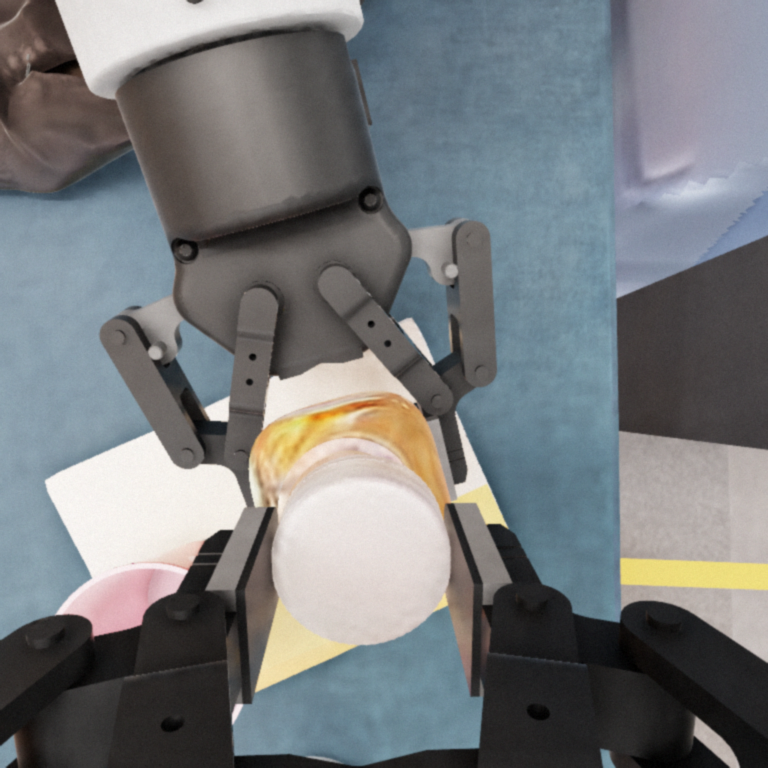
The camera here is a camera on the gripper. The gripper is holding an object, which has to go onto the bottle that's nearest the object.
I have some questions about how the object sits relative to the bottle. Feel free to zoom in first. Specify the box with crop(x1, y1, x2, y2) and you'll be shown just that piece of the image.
crop(200, 370, 520, 690)
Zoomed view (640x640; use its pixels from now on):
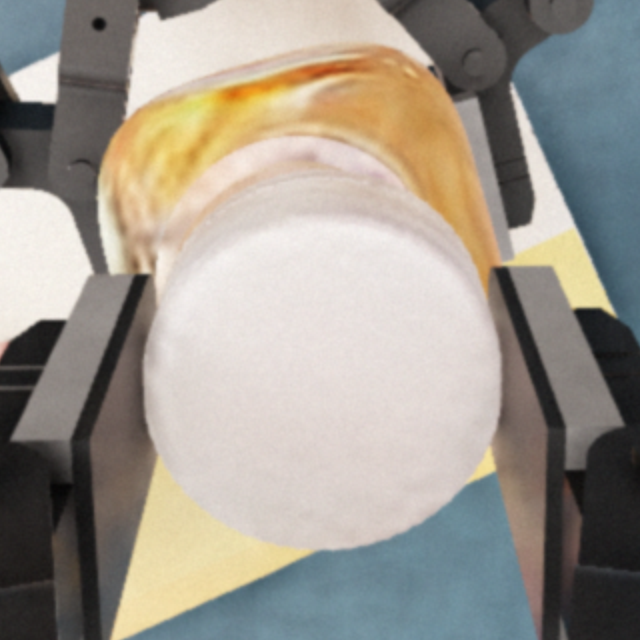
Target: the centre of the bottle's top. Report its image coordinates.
(295, 293)
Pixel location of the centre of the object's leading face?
(323, 323)
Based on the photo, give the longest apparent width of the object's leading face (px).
326
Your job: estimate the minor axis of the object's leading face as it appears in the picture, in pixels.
302
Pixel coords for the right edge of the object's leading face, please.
(486, 322)
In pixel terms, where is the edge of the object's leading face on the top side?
(323, 167)
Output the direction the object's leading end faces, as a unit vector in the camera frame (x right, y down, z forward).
[-0.03, -0.20, 0.98]
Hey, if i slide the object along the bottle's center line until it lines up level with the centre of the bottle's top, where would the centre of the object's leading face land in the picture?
(325, 307)
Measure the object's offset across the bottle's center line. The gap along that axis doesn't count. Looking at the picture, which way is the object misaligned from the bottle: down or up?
Down
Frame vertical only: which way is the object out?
Toward the bottom
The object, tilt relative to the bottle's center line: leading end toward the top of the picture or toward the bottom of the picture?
Up
